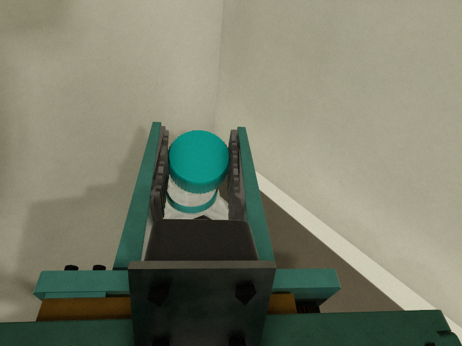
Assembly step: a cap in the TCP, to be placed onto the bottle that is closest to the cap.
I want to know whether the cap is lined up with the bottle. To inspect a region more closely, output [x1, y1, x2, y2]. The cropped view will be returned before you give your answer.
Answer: [140, 130, 260, 250]
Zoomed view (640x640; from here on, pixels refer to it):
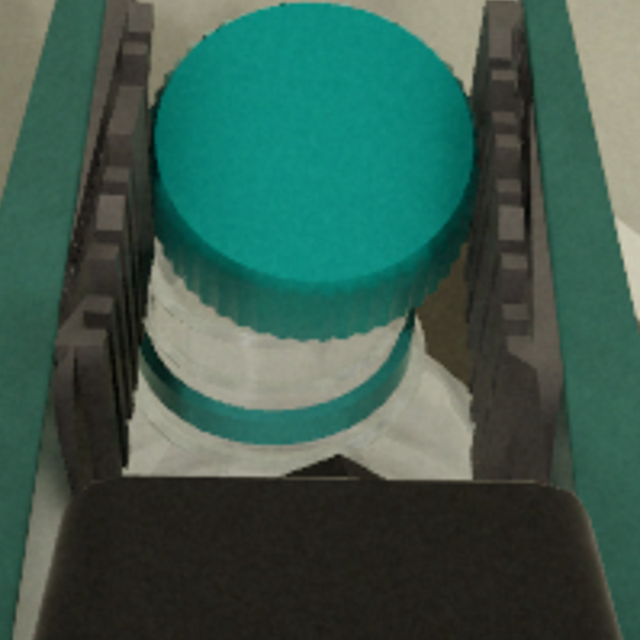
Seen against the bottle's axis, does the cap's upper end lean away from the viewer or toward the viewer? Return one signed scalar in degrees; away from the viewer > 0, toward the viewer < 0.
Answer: -19
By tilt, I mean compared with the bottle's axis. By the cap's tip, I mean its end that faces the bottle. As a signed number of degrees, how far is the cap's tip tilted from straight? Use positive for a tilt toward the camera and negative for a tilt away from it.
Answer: -19°
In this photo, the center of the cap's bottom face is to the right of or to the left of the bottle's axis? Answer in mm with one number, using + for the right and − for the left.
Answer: 3.6
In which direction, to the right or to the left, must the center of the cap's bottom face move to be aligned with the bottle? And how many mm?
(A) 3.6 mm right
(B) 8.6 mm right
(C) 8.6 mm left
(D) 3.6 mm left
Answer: D
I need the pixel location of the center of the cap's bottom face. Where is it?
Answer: (312, 192)
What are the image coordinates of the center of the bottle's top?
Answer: (275, 236)
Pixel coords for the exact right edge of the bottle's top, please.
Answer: (414, 238)
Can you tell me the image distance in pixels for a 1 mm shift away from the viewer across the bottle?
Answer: 7.1
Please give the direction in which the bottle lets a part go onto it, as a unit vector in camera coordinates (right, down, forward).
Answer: [-0.10, 0.69, 0.72]
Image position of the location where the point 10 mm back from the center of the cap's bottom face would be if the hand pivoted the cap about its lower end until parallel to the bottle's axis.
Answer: (314, 117)
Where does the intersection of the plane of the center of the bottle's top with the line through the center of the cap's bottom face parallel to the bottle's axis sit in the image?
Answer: (311, 236)
